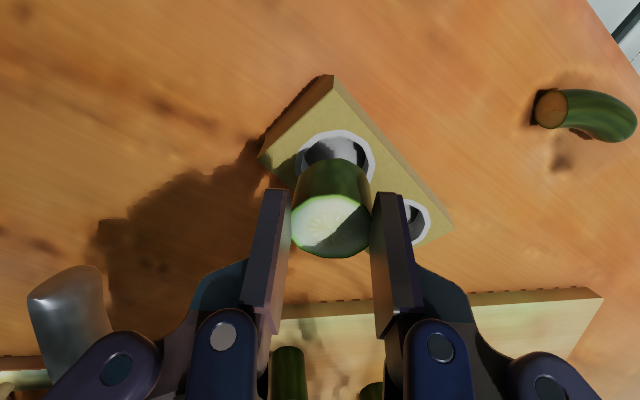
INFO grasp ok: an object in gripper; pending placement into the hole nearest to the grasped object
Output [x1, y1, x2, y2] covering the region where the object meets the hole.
[250, 50, 420, 220]
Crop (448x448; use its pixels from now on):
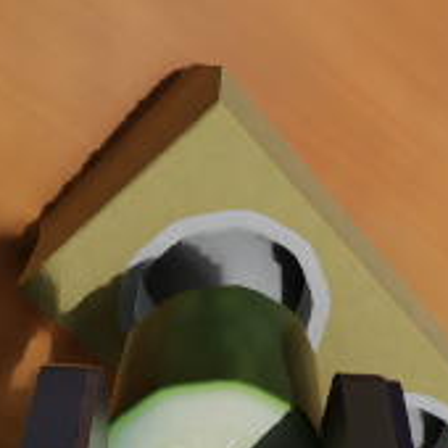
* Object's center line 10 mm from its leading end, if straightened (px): [217, 413]

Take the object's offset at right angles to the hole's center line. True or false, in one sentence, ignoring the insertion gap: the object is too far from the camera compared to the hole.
False, it is not too far from the camera.

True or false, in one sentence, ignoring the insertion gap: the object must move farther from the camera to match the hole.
True, it must move farther from the camera.
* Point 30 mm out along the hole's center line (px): [220, 416]
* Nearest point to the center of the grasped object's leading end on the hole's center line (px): [221, 386]
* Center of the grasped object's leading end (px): [219, 372]
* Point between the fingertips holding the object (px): [215, 413]
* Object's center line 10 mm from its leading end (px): [216, 412]
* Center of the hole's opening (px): [223, 310]
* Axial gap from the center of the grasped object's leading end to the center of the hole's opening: 23 mm
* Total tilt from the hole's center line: 1°
